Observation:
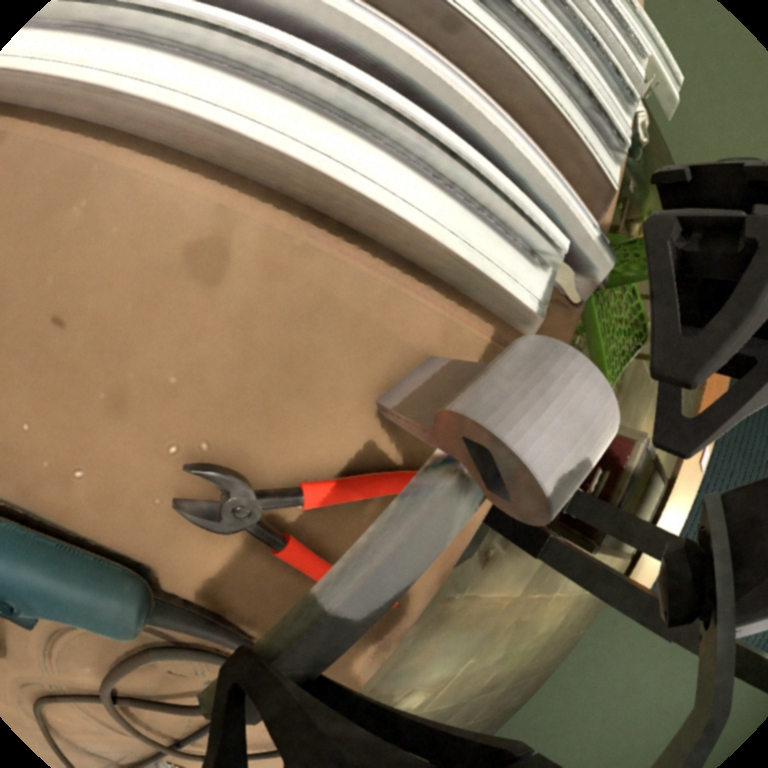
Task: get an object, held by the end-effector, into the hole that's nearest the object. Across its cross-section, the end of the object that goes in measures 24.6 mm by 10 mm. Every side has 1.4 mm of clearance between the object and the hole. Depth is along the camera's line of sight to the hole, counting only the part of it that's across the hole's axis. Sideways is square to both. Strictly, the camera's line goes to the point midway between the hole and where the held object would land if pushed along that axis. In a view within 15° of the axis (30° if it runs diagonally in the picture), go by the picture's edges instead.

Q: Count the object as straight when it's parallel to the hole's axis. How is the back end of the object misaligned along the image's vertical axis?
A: Tilted down
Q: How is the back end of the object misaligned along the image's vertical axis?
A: Tilted down
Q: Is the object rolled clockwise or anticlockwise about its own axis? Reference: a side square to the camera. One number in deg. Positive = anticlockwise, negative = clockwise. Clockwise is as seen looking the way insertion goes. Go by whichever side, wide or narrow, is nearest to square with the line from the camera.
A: +36
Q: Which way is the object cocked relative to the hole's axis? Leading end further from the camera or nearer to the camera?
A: Nearer
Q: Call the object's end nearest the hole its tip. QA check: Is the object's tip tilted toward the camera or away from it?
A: The tip is tilted 6° toward the camera.
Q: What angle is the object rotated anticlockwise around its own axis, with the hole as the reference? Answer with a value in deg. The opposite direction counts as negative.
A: -6
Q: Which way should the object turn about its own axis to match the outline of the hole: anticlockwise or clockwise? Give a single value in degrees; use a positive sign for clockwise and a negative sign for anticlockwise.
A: -6
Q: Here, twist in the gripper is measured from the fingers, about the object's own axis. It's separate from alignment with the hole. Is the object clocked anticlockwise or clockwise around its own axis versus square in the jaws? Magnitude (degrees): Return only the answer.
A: 9° clockwise
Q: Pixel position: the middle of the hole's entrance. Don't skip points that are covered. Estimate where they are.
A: (488, 471)
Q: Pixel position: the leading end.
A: (465, 475)
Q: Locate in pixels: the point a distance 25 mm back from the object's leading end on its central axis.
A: (412, 538)
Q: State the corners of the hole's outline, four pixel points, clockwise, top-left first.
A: (460, 434), (489, 448), (513, 505), (487, 489)
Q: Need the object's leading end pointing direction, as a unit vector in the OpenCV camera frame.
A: [0.66, -0.72, 0.22]
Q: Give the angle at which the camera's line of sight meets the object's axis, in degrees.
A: 80
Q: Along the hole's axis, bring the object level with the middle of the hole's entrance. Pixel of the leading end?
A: (477, 462)
